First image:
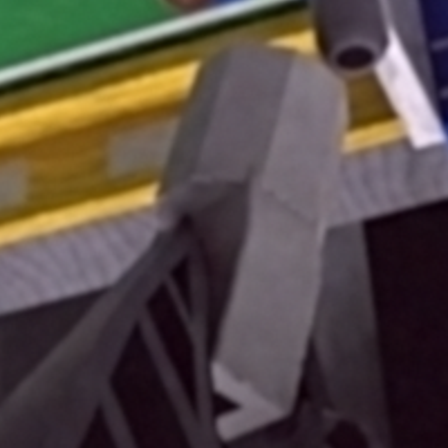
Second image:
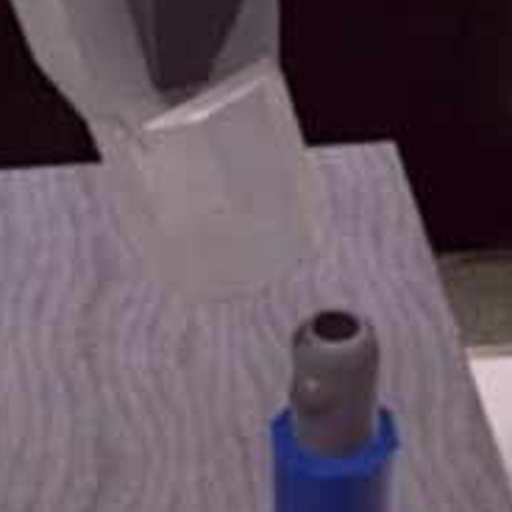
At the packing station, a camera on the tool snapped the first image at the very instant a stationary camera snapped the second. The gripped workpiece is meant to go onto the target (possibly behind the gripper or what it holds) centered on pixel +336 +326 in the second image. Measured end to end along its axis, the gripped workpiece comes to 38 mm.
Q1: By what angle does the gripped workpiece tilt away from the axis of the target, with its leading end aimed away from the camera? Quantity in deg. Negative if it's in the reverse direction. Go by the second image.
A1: -6

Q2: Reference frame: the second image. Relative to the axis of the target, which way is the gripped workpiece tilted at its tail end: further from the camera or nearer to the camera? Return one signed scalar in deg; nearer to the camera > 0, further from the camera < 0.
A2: -6

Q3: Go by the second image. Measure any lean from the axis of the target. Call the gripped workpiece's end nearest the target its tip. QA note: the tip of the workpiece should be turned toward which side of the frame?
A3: Left

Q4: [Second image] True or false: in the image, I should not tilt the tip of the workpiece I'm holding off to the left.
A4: False

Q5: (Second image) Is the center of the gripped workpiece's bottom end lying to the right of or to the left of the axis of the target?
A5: Left

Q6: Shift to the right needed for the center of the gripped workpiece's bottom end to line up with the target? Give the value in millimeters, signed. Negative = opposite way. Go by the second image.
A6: 9

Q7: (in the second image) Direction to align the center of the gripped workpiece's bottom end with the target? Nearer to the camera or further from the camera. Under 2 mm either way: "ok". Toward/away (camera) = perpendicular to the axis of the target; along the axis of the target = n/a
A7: Nearer

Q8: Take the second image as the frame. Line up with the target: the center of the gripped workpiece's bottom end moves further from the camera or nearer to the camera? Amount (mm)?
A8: Nearer, 4 mm
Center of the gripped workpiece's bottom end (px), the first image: (273, 92)
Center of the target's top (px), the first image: (355, 58)
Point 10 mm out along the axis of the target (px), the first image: (366, 133)
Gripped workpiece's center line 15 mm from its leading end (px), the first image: (241, 208)
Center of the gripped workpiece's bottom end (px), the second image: (240, 252)
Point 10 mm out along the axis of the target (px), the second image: (337, 238)
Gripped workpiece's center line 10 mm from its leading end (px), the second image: (207, 159)
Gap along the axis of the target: 6 mm
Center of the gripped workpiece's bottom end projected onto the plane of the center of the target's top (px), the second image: (241, 299)
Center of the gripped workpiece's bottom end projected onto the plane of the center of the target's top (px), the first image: (269, 51)

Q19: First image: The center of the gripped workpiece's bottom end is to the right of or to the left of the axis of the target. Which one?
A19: Left
